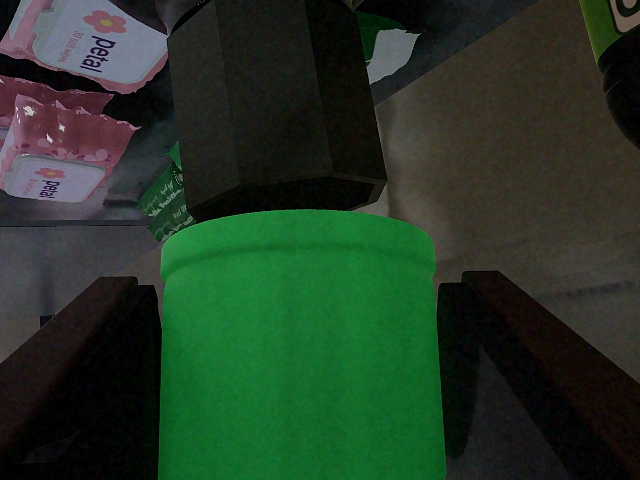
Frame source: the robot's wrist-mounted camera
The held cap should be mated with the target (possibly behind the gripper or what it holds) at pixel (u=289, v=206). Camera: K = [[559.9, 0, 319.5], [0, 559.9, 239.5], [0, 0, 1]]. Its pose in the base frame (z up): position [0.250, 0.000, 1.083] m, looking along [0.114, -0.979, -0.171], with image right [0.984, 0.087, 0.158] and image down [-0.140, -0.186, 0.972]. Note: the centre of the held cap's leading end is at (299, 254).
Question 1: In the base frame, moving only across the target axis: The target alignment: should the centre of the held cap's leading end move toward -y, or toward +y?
-y

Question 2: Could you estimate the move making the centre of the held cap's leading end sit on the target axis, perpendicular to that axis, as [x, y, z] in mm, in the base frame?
[0.0, -3.6, 0.0]

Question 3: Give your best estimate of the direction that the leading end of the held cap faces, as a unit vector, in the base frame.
[0.14, -0.11, -0.98]

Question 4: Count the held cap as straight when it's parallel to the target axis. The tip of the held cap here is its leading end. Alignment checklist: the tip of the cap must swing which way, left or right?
left

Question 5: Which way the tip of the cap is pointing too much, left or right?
It points too much to the right.

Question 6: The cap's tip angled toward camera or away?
away

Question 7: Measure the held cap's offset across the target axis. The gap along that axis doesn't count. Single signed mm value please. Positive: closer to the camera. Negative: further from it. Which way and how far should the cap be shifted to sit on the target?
-3.5

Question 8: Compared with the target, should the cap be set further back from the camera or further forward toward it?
Further back
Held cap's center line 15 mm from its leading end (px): (301, 389)
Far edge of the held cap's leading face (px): (301, 283)
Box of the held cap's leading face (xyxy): [161, 208, 433, 283]
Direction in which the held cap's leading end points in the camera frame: [-0.03, -0.96, 0.29]

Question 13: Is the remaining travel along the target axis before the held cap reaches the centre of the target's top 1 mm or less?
No
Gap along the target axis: 6.6 mm
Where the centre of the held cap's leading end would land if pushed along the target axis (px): (290, 198)
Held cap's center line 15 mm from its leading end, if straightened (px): (320, 387)
